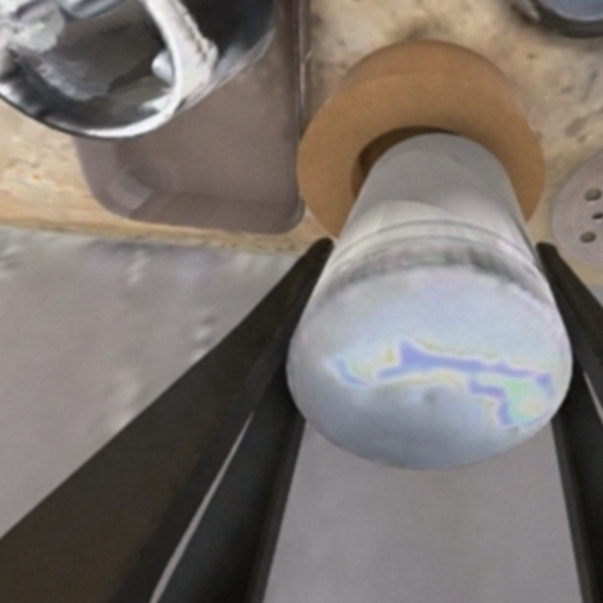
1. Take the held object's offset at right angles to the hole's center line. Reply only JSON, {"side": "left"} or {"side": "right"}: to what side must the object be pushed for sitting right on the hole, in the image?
{"side": "left"}
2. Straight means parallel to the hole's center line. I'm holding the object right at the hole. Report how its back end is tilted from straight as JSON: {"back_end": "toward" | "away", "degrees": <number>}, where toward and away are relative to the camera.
{"back_end": "toward", "degrees": 10}
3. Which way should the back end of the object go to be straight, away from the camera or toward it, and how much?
Away from the camera, 10 degrees.
